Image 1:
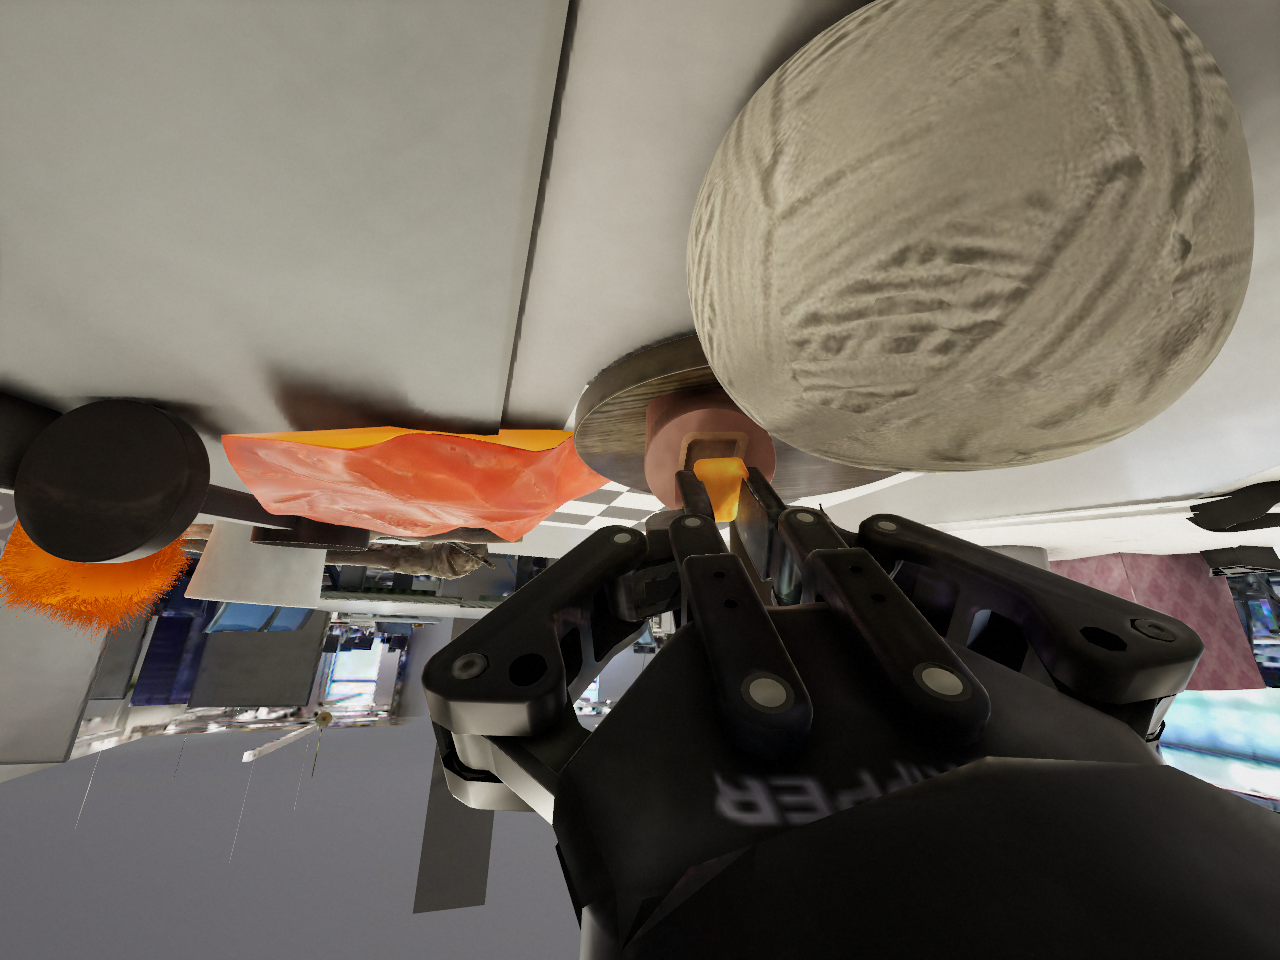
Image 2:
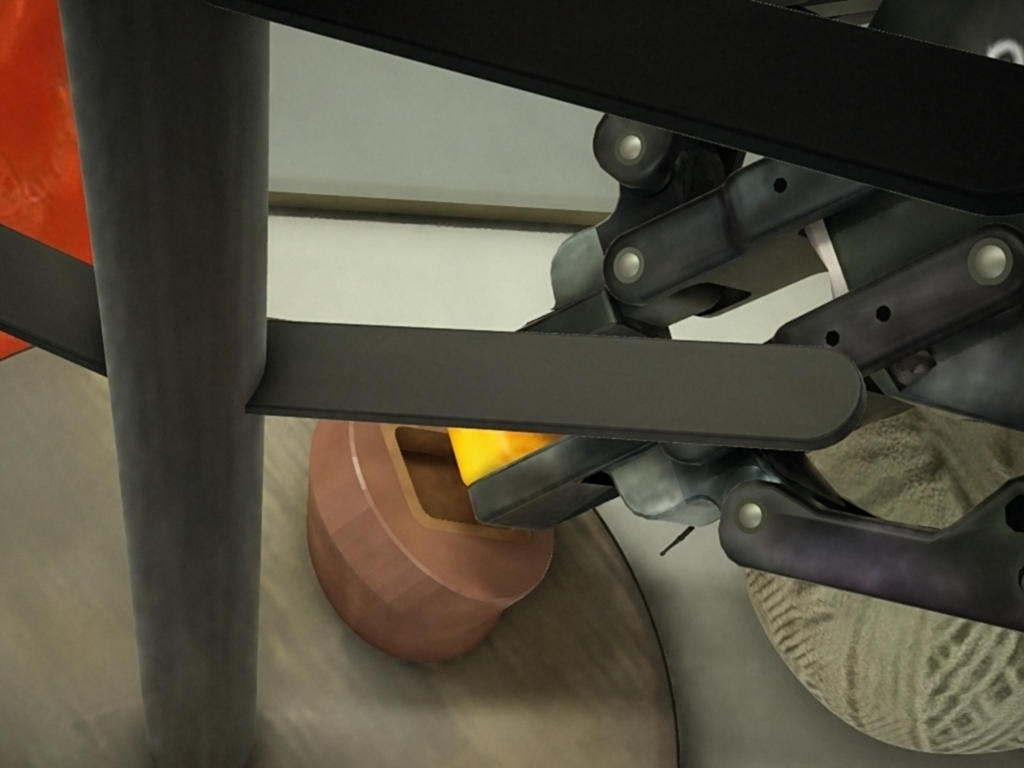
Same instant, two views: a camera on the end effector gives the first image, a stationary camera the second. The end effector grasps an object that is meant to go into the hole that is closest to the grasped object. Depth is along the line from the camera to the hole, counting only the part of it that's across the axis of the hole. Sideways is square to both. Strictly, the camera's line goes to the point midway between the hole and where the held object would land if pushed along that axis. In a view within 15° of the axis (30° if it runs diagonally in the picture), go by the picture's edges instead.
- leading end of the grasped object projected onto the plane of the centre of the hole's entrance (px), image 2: (459, 481)
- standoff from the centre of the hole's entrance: 9 mm
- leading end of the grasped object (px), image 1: (713, 480)

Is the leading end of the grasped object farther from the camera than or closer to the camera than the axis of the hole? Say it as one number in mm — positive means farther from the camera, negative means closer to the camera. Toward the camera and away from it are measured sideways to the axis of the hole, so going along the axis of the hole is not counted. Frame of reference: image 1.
0

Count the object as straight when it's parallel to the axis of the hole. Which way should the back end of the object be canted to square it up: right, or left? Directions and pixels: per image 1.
It should be canted left.

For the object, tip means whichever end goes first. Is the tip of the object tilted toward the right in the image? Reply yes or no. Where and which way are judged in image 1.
no
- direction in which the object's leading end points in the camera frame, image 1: [-0.04, -0.60, 0.80]
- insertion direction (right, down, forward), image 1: [0.04, -0.54, 0.84]
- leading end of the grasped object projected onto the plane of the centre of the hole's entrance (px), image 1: (711, 466)
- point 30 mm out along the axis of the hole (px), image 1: (717, 517)
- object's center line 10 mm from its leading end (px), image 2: (530, 434)

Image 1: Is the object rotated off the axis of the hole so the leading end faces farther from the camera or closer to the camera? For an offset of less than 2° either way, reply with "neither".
closer

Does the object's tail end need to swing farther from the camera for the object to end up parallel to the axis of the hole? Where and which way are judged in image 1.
no
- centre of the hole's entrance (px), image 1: (709, 467)
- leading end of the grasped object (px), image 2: (493, 457)
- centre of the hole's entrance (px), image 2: (456, 478)
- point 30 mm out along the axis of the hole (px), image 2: (572, 397)
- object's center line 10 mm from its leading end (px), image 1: (718, 498)

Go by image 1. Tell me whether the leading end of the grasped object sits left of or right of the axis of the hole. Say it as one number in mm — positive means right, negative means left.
1

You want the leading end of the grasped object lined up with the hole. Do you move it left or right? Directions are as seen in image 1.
left

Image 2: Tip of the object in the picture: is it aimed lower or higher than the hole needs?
higher

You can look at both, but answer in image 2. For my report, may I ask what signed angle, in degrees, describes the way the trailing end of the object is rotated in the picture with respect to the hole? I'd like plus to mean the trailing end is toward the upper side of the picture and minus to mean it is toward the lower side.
-3°
